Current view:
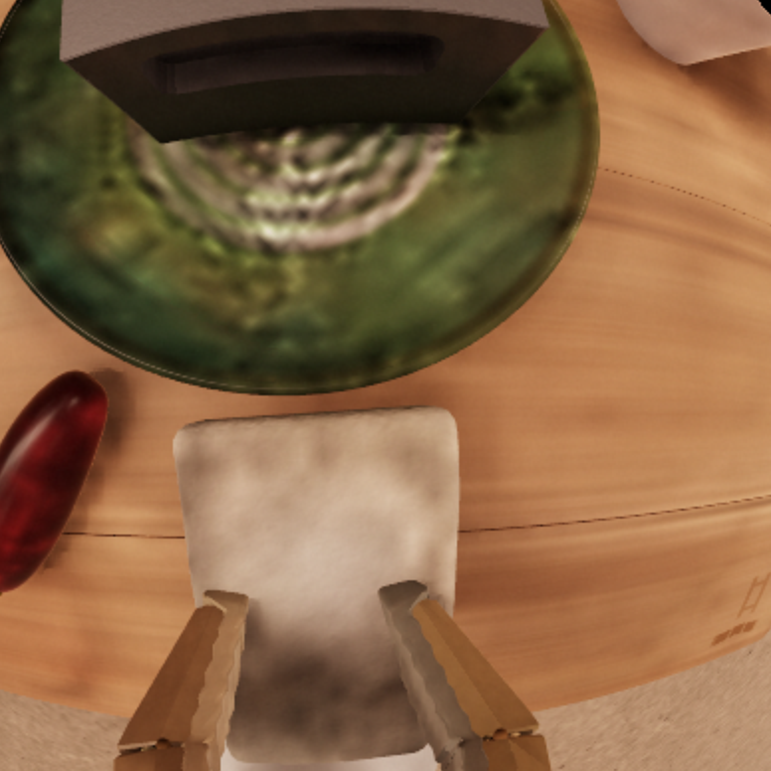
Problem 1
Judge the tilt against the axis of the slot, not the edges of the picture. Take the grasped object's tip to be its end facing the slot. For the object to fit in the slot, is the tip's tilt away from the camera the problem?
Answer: Yes
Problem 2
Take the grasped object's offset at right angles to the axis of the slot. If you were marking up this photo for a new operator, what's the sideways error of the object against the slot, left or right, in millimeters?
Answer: Left, 2.9 mm
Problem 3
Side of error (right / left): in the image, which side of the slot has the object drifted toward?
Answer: Left
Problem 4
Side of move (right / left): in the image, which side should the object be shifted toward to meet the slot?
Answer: Right
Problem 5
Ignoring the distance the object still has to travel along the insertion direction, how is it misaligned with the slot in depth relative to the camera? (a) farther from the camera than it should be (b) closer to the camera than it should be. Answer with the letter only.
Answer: a
